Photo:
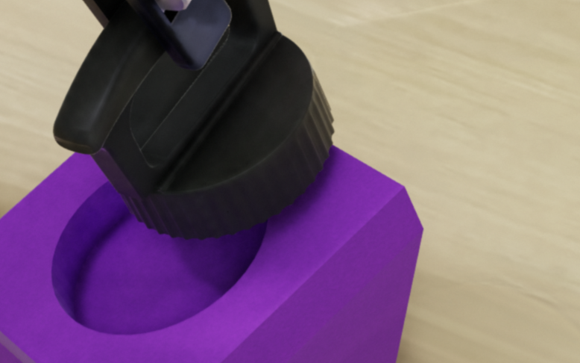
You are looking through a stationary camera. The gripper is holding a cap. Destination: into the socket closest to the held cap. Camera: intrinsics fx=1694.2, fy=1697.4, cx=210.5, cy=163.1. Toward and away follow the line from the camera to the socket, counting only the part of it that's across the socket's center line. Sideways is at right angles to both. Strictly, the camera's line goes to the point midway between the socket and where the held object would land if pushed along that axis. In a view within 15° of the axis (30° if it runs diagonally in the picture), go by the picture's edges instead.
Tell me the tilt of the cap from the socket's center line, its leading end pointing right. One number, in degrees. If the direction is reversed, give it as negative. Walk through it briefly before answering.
Leading end at (225, 152)
30 mm back along its center line: (192, 84)
If it were straight, that would be at (189, 84)
The difference has a component of 2.8 px right
At about 3.42 px/mm, that's 2.8 / 3.42 = 0.8 mm
Its rear end leans asin(0.8 / 30) = 2° that way, so its leading end points left
Final answer: -2
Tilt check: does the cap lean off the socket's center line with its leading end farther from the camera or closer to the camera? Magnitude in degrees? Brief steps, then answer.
Leading end at (225, 152)
30 mm back along its center line: (192, 84)
If it were straight, that would be at (189, 84)
The difference has a component of 1.3 px closer to the camera
At about 2.15 px/mm, that's 1.3 / 2.15 = 0.6 mm
Its rear end leans asin(0.6 / 30) = 1° that way, so its leading end points farther from the camera
Final answer: farther, 1°
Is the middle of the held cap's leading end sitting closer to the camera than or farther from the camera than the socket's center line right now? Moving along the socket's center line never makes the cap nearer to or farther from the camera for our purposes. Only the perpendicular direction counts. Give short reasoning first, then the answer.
Leading end at (225, 152), socket at (157, 239)
Gap along the axis ≈ 9.2 mm
Pushed straight in, it lands at (236, 172)
Its miss has a component of 18.1 px farther from the camera
Scale that way ≈ 2.21 px/mm
Offset = 18.1 / 2.21 = 8.2 mm
Final answer: farther
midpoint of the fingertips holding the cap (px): (177, 36)
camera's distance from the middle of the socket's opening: 51.6 cm
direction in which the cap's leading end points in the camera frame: [0.33, 0.66, 0.68]
